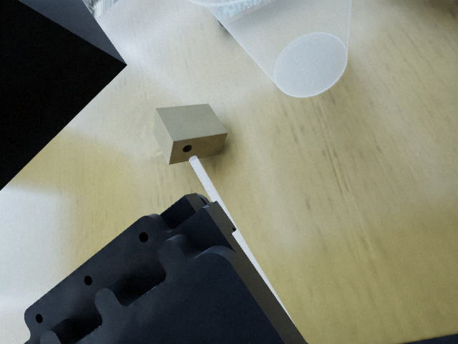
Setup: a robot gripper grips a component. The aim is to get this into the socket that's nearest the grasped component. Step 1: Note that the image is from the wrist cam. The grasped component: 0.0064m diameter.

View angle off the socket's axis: 53 degrees
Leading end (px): [192, 158]
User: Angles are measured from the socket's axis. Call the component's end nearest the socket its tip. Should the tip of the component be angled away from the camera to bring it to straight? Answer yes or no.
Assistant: yes
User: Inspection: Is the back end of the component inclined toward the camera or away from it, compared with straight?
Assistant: The back end is inclined 4° away from the camera.
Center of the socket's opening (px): [187, 148]
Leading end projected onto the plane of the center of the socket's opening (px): [185, 145]
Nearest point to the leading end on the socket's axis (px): [194, 161]
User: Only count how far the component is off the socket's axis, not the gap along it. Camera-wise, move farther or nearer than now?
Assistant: Farther
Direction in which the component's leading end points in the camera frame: [-0.49, -0.77, 0.40]
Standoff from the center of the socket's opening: 1.42 cm
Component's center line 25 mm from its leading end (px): [208, 185]
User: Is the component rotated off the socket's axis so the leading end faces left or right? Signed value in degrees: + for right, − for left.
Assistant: -1
